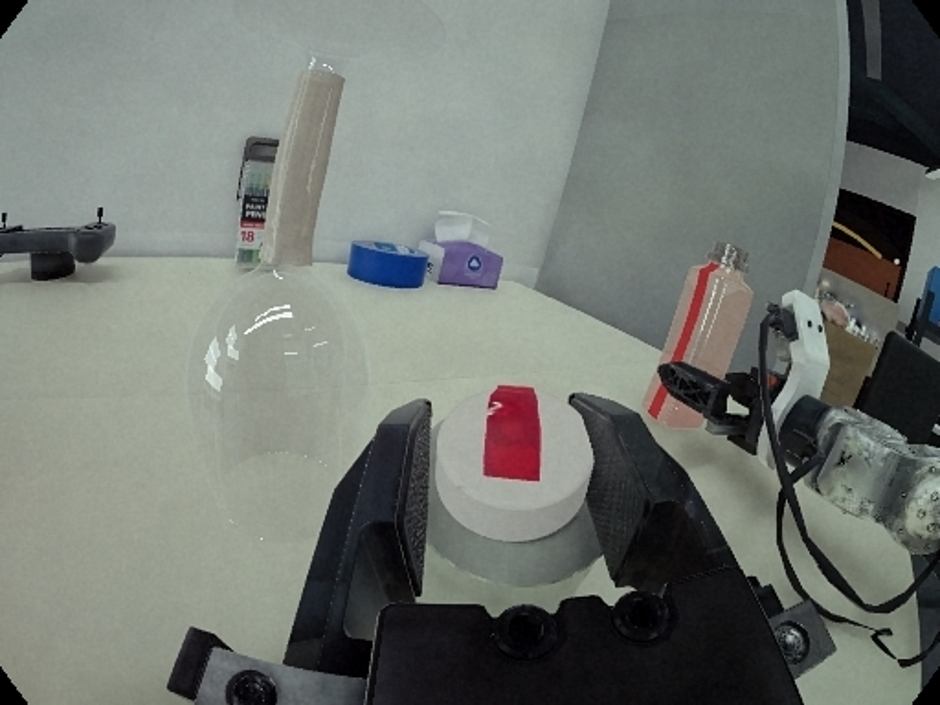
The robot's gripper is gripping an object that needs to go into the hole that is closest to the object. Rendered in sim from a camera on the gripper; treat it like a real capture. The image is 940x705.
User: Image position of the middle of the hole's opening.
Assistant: [519, 479]

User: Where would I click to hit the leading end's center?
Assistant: [512, 473]

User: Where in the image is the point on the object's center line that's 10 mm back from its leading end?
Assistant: [515, 449]

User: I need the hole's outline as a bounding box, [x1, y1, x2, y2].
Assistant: [448, 426, 586, 542]

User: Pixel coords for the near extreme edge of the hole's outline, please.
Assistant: [503, 541]

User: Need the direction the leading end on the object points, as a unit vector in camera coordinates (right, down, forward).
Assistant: [0.01, 0.80, 0.60]

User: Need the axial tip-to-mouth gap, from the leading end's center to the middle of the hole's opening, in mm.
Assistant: 10.8

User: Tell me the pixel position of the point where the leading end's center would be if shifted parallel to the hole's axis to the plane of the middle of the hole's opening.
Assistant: [507, 493]

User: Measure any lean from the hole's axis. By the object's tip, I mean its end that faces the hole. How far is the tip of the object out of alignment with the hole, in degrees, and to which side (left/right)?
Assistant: 3 degrees, right

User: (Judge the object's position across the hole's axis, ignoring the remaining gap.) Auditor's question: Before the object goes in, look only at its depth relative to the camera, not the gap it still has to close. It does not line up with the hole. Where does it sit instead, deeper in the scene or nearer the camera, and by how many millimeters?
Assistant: Nearer the camera, 5.7 mm
